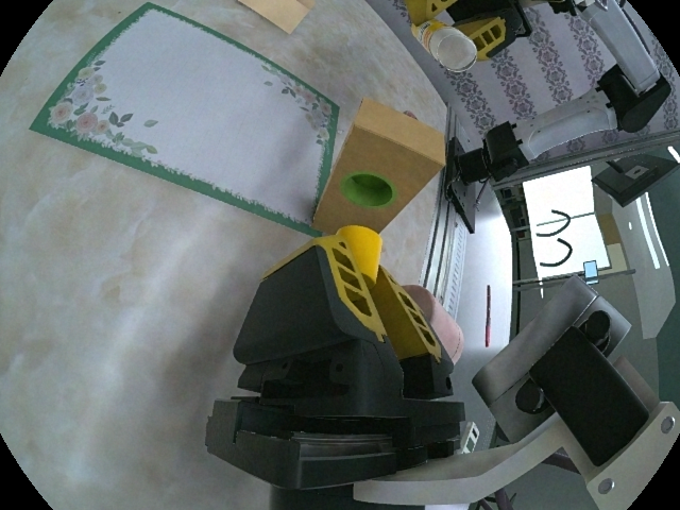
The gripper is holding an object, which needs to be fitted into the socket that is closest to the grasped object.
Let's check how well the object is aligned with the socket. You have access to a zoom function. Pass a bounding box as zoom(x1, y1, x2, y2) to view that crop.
zoom(290, 120, 450, 280)
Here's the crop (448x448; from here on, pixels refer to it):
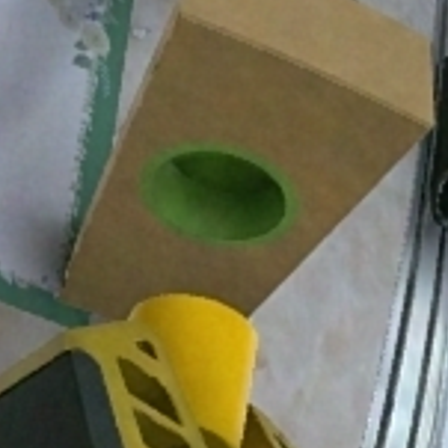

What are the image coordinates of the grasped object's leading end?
[192, 333]

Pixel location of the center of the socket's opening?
[217, 198]

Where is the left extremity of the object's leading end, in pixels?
[128, 319]

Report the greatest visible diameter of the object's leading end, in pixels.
131

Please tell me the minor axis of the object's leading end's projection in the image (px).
69

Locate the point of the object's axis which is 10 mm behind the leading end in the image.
[183, 377]

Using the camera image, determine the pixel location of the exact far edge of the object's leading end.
[185, 364]

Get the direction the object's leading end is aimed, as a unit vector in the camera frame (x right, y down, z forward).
[0.21, -0.86, 0.47]

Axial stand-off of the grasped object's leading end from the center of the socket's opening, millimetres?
35.7 mm

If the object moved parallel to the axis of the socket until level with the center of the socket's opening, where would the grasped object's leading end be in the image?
[223, 192]

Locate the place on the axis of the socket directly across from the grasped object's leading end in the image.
[186, 338]

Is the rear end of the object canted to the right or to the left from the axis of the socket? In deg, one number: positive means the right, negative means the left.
0.7

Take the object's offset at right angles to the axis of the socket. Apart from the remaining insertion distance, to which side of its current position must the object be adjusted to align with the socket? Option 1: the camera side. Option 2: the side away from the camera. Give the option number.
2

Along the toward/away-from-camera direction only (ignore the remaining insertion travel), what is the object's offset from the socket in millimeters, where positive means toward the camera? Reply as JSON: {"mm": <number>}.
{"mm": 2.7}

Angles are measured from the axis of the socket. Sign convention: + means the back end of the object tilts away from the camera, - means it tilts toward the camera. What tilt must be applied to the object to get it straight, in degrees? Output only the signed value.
+3.7

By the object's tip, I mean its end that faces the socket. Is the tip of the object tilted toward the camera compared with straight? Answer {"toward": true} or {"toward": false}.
{"toward": false}
